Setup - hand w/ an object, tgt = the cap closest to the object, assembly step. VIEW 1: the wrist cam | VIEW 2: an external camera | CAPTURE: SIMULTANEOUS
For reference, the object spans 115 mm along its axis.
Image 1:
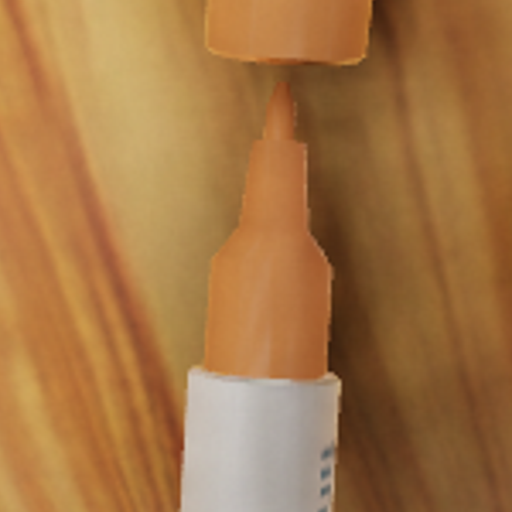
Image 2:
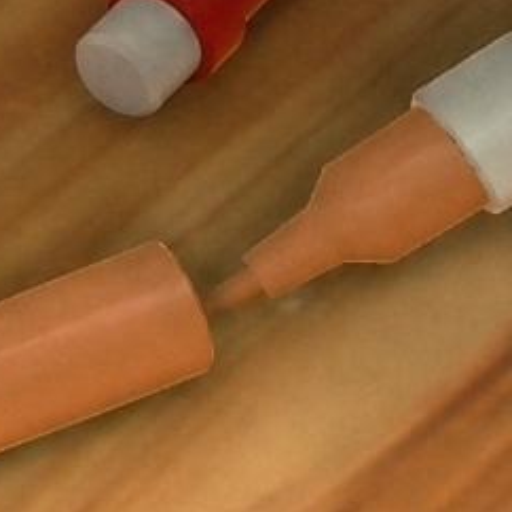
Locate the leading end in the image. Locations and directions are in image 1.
(282, 83)
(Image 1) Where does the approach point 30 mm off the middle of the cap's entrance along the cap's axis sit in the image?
(255, 391)
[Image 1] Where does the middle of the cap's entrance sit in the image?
(284, 55)
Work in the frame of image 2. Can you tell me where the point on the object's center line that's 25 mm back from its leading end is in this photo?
(462, 149)
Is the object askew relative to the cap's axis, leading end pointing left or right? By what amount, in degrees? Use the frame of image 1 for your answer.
left, 1°
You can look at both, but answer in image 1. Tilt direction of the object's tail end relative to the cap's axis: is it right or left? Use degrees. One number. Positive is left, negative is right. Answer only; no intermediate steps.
-1
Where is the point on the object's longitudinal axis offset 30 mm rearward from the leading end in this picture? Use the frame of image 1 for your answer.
(260, 441)
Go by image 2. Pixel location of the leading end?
(206, 309)
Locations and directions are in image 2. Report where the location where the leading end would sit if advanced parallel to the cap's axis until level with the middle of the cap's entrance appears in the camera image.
(181, 319)
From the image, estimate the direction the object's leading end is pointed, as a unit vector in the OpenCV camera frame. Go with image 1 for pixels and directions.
[0.06, -1.00, -0.05]
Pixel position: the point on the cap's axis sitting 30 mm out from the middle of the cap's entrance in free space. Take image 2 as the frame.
(498, 180)
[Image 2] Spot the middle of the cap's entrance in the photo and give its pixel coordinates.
(181, 305)
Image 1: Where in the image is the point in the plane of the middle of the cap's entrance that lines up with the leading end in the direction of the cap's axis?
(285, 52)
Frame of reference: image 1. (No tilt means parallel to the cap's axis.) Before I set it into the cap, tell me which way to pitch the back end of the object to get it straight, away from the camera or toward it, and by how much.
Away from the camera by 19°
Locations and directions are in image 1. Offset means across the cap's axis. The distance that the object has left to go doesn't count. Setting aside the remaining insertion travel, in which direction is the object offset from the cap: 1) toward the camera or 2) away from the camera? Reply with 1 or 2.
2
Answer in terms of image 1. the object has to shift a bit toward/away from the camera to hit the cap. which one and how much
toward, 2 mm
